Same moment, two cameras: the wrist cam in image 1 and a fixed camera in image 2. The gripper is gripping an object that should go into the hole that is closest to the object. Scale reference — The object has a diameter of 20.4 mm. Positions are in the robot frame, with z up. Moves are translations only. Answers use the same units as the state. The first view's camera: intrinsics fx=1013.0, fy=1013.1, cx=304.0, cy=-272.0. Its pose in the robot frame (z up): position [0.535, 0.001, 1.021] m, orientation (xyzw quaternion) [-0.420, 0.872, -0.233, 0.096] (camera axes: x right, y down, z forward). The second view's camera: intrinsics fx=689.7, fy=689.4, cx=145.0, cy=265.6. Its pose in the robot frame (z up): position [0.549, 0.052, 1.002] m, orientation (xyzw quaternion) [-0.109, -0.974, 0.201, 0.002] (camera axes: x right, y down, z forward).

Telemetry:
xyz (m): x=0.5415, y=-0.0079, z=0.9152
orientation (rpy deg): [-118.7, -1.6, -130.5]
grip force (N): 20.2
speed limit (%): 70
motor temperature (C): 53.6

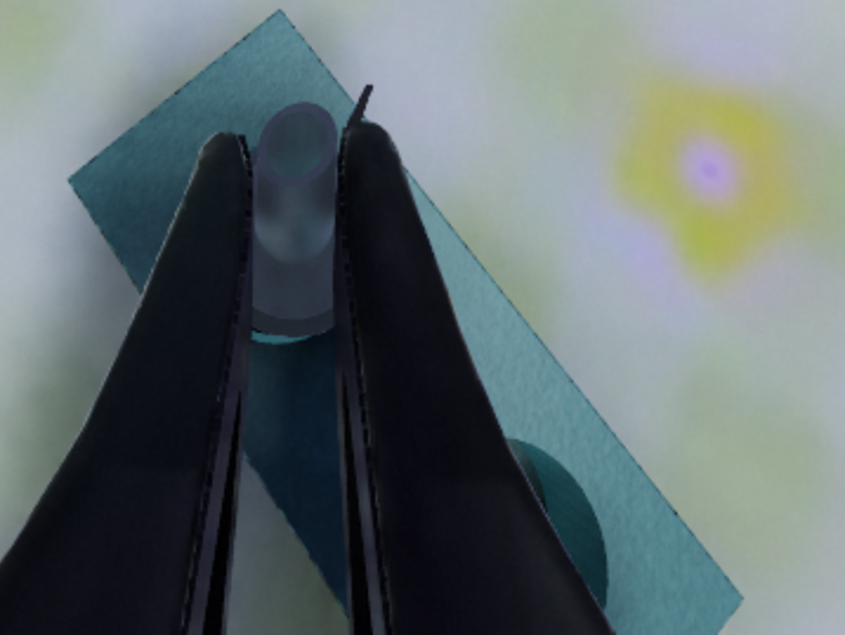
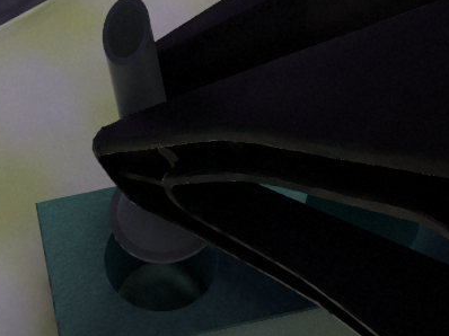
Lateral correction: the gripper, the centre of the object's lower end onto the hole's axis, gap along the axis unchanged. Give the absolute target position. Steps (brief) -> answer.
Now at x=0.5415, y=-0.0079, z=0.9152
Move by x=0.0013, y=0.0012, z=0.0000
x: 0.5415 + 0.0013 = 0.5428
y: -0.0079 + 0.0012 = -0.0067
z: 0.9152 + 0.0000 = 0.9152
So: x=0.5428, y=-0.0067, z=0.9152
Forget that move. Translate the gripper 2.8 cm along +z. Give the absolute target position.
x=0.5415, y=-0.0079, z=0.9432
